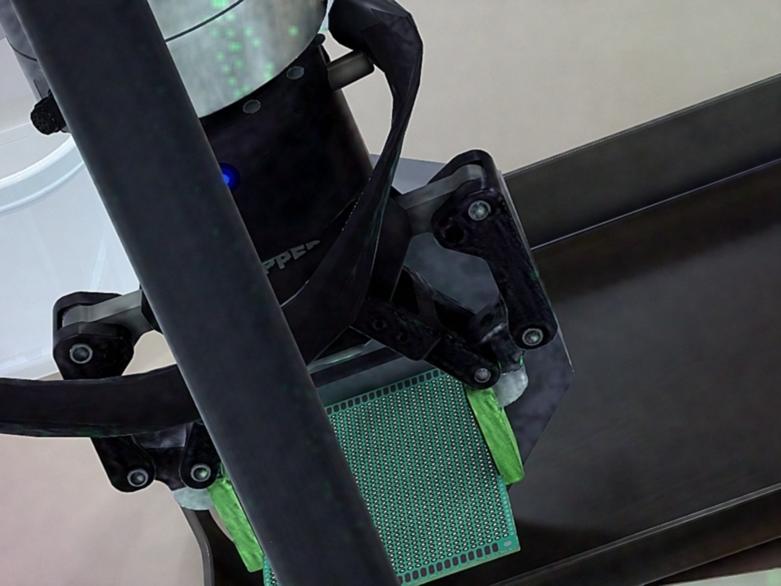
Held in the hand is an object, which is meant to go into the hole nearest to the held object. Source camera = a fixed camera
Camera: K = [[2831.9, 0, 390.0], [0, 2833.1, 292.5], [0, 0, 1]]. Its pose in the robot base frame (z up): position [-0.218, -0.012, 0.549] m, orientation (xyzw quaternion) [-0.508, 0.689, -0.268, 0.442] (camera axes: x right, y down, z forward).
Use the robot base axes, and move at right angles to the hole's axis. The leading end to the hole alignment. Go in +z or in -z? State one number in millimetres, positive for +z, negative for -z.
11.7
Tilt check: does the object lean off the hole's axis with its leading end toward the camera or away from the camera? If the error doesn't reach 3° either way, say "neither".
neither
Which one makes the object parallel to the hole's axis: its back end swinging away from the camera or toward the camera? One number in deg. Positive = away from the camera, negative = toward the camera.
1
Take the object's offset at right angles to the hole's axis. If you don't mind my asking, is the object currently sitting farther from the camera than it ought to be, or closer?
farther
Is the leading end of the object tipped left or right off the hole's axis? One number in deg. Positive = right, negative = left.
1
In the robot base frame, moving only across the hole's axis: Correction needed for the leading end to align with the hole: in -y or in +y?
-y
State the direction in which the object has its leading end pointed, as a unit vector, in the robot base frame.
[1.00, -0.01, -0.01]
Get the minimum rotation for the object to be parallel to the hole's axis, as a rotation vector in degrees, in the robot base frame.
[0, -1, 1]
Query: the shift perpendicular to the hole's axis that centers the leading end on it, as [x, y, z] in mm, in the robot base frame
[0.0, -11.4, 11.7]
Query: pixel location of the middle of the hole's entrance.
(384, 355)
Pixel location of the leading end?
(364, 395)
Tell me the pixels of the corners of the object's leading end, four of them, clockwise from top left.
(253, 432), (475, 354), (477, 358), (254, 436)
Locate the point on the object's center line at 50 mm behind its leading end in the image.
(375, 471)
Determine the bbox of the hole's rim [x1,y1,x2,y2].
[264, 305, 505, 404]
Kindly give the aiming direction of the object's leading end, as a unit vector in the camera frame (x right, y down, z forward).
[-0.08, -0.46, 0.89]
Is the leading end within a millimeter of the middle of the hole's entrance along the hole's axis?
yes
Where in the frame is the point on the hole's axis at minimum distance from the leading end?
(384, 355)
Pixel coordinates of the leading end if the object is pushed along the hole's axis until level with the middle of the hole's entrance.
(364, 394)
